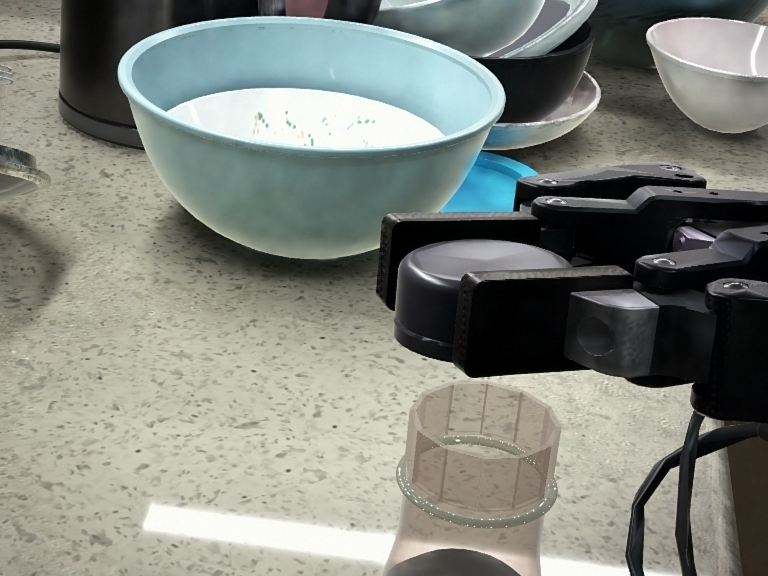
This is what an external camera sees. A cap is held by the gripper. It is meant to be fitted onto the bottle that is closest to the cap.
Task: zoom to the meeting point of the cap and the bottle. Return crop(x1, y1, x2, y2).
crop(280, 200, 640, 560)
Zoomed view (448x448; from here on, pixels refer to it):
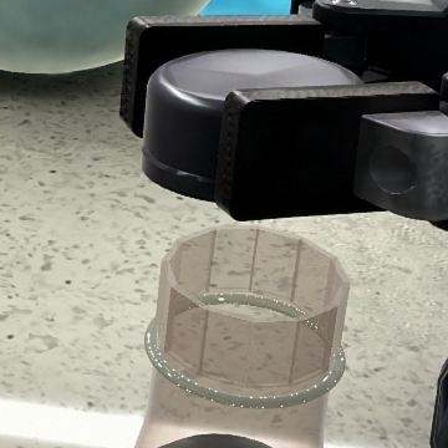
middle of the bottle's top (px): (255, 271)
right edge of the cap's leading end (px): (368, 174)
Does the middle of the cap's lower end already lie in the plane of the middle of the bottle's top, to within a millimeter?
no
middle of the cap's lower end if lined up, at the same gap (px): (270, 160)
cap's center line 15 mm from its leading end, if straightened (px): (263, 94)
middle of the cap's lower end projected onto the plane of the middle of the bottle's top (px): (239, 280)
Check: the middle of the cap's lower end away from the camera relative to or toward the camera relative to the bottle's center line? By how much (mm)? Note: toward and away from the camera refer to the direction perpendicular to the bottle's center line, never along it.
toward, 4 mm
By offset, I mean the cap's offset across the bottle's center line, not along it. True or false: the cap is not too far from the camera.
True
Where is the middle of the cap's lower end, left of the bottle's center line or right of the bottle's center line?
left
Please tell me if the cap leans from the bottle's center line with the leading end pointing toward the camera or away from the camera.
toward
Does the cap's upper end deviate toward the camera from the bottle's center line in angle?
no
